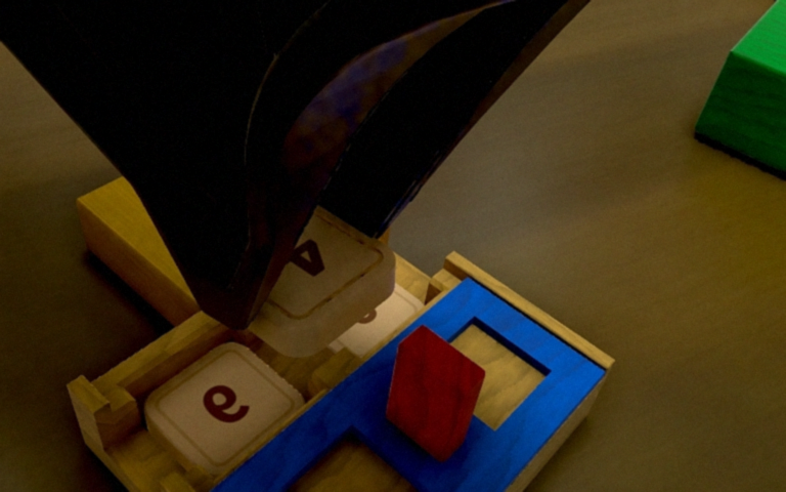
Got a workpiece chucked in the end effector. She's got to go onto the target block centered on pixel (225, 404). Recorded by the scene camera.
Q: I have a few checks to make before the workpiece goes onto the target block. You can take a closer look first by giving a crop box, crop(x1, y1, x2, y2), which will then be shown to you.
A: crop(100, 42, 550, 492)
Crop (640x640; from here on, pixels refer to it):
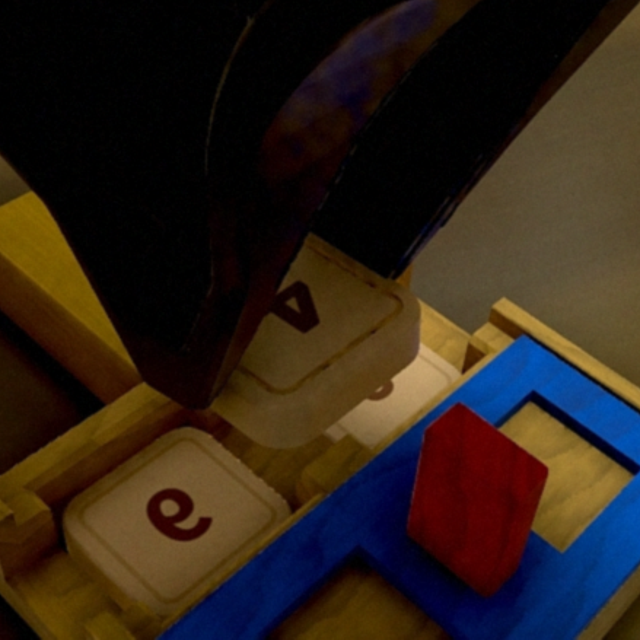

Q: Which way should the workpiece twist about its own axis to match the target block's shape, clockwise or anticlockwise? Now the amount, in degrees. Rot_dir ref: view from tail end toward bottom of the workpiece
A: 0 degrees

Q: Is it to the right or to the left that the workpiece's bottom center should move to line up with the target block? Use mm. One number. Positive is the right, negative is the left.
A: -15.8

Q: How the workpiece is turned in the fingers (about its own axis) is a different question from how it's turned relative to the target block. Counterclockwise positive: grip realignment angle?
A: -2°

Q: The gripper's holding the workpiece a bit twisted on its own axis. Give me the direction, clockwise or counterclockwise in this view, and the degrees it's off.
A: Counterclockwise, 2°

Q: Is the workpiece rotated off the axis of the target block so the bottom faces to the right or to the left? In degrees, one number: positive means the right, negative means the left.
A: 4

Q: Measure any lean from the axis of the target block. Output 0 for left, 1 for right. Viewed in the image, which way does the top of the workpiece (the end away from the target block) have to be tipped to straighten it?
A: 1

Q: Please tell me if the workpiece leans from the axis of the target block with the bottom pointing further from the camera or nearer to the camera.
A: Nearer

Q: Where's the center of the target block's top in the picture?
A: x=178, y=515

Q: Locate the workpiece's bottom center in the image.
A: x=287, y=350

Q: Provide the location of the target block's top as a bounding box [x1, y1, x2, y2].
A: [45, 414, 307, 634]

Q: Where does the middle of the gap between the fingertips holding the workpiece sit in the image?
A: x=314, y=348

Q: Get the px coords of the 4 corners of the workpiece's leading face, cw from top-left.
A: x=135, y=353, x=290, y=255, x=436, y=346, x=283, y=466

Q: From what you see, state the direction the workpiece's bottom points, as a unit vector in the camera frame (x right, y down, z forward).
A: [-0.03, 0.75, 0.66]

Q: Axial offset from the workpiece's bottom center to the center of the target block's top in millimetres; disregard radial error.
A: 38.9 mm

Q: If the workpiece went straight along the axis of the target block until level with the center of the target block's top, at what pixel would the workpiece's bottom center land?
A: x=281, y=515

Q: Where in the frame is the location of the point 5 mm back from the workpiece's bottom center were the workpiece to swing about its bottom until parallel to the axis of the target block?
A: x=288, y=324

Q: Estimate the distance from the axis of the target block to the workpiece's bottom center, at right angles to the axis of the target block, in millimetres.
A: 15.8 mm
